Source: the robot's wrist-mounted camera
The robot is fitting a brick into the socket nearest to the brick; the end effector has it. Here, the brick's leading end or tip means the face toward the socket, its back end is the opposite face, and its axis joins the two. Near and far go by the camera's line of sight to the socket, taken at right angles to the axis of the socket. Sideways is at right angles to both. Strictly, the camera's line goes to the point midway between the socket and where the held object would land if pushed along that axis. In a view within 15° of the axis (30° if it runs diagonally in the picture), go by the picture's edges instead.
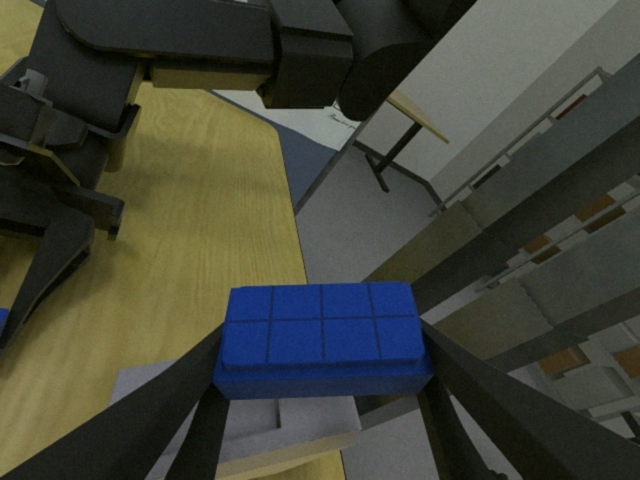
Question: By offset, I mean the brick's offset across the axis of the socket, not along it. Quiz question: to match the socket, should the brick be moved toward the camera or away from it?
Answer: Away from it
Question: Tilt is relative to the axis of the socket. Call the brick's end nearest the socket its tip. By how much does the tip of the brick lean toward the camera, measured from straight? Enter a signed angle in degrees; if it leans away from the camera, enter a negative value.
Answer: -3°
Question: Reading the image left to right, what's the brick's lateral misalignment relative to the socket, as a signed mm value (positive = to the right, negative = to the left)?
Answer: +50 mm
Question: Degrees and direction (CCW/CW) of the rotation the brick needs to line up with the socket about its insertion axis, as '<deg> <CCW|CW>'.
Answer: 10 CCW
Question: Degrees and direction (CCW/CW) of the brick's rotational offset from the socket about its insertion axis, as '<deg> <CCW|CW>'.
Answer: 10 CW
